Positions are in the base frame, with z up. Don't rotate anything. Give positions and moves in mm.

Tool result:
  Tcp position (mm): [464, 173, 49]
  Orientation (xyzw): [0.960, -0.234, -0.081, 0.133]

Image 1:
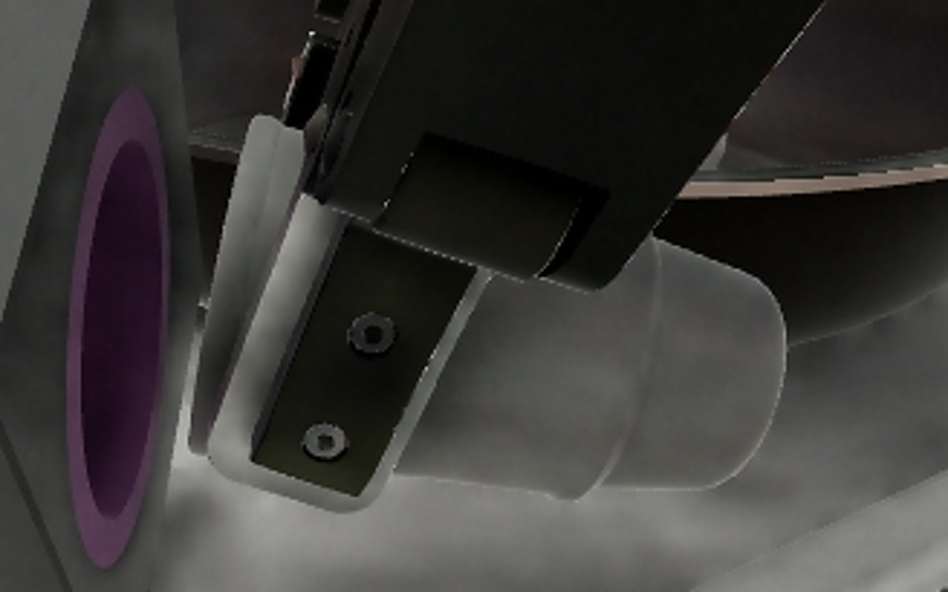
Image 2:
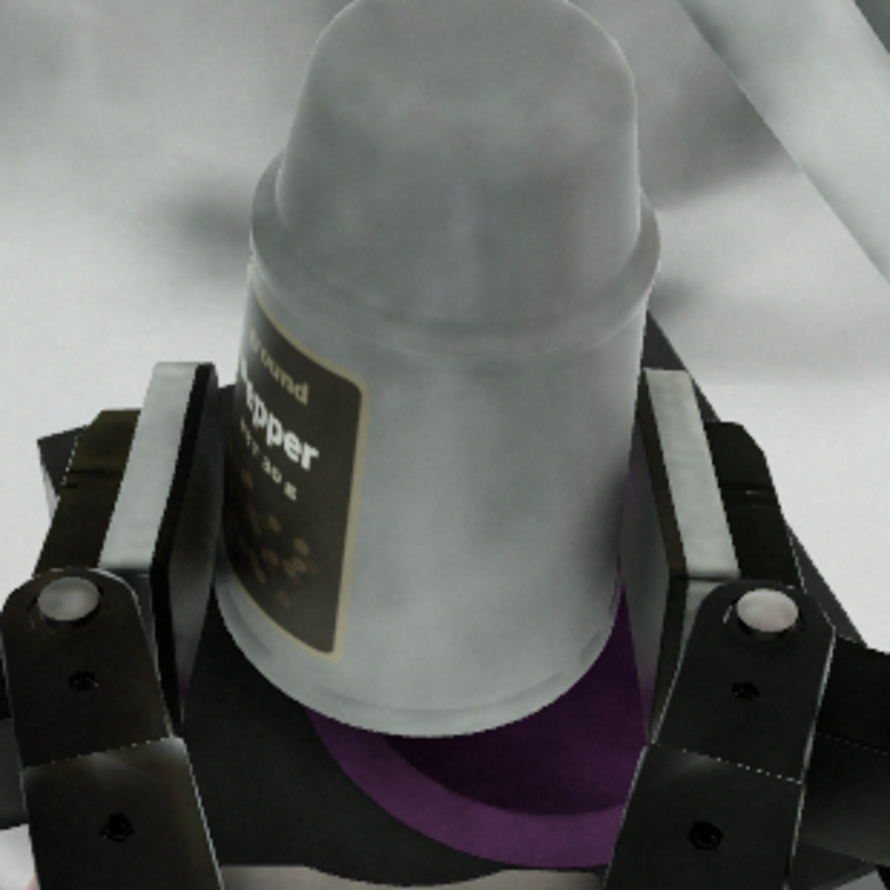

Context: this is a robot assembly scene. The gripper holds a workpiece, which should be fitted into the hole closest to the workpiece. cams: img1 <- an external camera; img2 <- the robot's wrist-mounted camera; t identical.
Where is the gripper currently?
[464, 173, 49]
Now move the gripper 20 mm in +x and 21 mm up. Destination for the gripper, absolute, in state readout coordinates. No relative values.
[484, 173, 70]
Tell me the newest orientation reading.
[0.960, -0.234, -0.081, 0.133]
